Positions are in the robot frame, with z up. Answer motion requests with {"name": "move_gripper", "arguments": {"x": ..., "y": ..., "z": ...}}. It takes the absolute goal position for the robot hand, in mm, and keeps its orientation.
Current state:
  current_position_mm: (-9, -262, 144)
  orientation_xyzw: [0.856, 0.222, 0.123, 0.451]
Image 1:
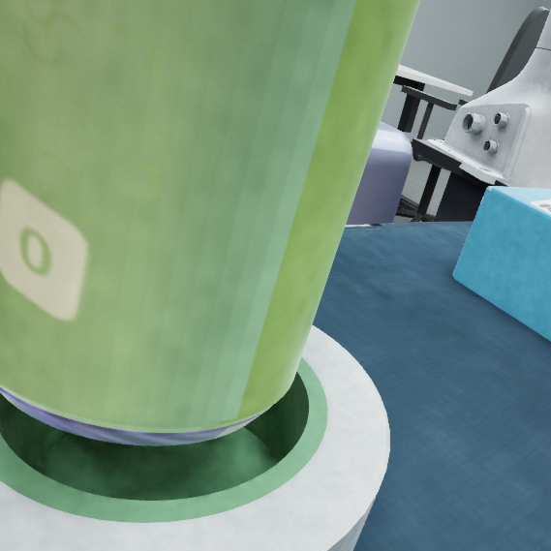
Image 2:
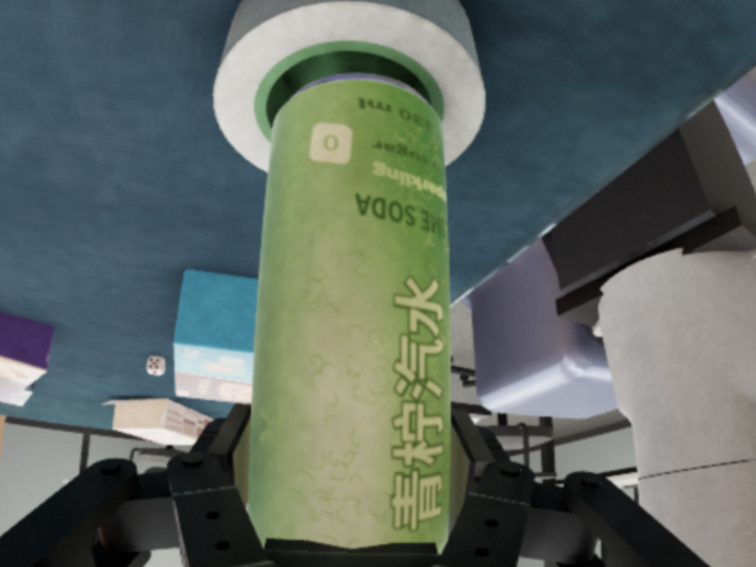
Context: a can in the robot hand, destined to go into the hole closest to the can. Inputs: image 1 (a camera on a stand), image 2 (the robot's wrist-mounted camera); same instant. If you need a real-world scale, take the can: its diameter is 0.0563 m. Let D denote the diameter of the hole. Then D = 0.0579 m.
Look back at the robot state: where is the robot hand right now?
(-9, -262, 144)
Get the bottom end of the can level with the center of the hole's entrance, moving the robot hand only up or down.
{"name": "move_gripper", "arguments": {"x": -9, "y": -262, "z": 139}}
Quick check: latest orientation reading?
[0.856, 0.222, 0.123, 0.451]
